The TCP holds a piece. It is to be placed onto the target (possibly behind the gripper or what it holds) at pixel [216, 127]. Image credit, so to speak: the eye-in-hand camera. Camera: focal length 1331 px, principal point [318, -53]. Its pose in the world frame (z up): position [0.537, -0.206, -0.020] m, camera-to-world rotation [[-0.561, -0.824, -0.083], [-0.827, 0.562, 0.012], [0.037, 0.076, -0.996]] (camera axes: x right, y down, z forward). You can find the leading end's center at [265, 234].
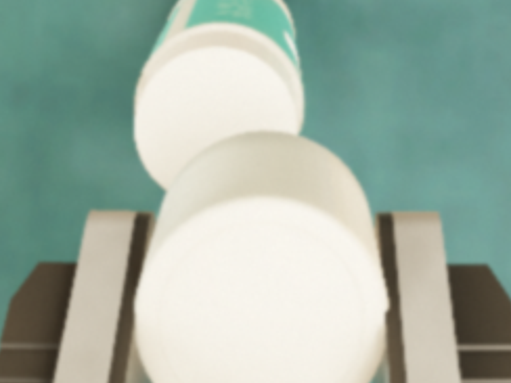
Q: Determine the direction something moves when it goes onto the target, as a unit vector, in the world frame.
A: [0.00, 0.00, -1.00]
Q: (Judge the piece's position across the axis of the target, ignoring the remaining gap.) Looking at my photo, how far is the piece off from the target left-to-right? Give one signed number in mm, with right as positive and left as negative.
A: +6.6 mm
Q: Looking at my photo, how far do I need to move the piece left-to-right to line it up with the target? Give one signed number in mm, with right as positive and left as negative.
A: -6.6 mm
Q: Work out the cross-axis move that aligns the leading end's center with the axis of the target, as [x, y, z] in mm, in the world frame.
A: [10.1, 1.1, 0.0]
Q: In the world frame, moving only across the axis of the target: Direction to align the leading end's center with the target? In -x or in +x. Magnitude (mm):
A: 10.1 mm +x
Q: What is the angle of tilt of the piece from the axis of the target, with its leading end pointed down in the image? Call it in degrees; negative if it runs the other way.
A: -2
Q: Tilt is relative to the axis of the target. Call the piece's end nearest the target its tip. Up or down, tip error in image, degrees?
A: Up 2°
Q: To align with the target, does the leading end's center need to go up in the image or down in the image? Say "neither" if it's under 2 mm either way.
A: Up
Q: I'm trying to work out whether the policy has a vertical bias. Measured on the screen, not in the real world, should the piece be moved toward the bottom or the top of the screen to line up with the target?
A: Top
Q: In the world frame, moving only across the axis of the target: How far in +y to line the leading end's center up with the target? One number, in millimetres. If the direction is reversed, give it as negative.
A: 1.1
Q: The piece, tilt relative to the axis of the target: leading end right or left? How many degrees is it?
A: 1 deg right
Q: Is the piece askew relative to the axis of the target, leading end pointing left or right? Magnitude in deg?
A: 1 deg right
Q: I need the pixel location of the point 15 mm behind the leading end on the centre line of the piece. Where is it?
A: [263, 281]
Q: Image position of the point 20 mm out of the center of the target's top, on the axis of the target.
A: [209, 162]
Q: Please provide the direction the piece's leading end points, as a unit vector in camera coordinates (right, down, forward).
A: [-0.03, -0.12, 0.99]
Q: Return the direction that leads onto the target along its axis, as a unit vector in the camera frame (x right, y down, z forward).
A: [-0.04, -0.08, 1.00]
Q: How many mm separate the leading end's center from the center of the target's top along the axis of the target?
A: Unclear when looking along the axis: about 17 to 36 mm. A look from the side would help.
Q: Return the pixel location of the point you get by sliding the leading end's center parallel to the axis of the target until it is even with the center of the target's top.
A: [265, 184]
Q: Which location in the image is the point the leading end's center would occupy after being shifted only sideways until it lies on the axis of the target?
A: [208, 170]
